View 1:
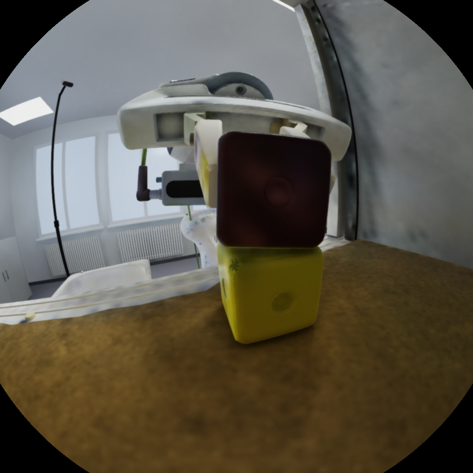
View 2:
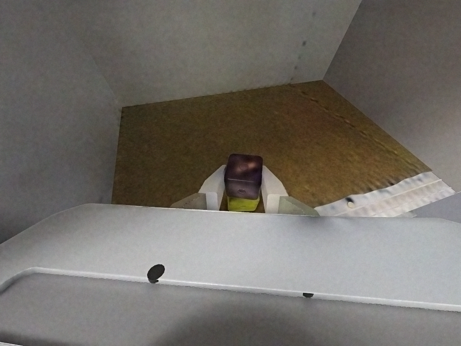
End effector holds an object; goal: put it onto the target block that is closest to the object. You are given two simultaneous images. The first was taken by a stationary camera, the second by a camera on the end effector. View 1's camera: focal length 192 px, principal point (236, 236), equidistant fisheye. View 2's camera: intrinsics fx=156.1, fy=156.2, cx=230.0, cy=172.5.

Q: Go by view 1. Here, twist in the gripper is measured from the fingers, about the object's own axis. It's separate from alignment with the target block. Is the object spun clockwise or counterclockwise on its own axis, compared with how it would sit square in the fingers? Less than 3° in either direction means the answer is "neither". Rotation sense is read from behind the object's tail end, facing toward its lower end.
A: clockwise
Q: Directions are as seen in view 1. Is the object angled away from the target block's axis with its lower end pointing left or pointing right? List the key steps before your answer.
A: Lower end at (264, 235)
30 mm back along its center line: (268, 158)
If it were straight, that would be at (262, 158)
The difference has a component of 6.3 px right
At about 2.66 px/mm, that's 6.3 / 2.66 = 2.4 mm
Its tail end leans asin(2.4 / 30) = 5° that way, so its lower end points left
Answer: left
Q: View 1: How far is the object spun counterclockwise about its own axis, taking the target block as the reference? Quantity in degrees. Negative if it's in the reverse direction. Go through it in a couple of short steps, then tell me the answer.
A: Across its lower end, its midline runs from (220, 234) to (305, 236)
Matched to the target block, that would run from (221, 237) to (301, 234)
So it's rolled about 12° clockwise
Answer: -12
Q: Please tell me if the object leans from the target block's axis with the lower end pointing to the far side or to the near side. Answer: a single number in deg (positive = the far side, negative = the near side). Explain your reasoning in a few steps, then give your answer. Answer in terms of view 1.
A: If it were straight, the object would be seen about 76° from end-on
It's seen about 75° from end-on
Its tail end leans 76 - 75 = 1° to the near side, so its lower end points to the far side
Answer: 1
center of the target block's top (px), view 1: (265, 241)
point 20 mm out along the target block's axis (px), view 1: (264, 190)
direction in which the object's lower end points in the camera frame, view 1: [-0.03, 0.96, 0.27]
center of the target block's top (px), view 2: (243, 186)
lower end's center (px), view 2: (243, 185)
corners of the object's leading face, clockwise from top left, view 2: (231, 172), (259, 175), (257, 201), (226, 197)
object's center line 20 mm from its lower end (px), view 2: (243, 175)
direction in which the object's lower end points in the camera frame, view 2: [0.05, 0.59, 0.80]
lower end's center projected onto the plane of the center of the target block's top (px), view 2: (243, 186)
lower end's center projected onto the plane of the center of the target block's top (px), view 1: (264, 241)
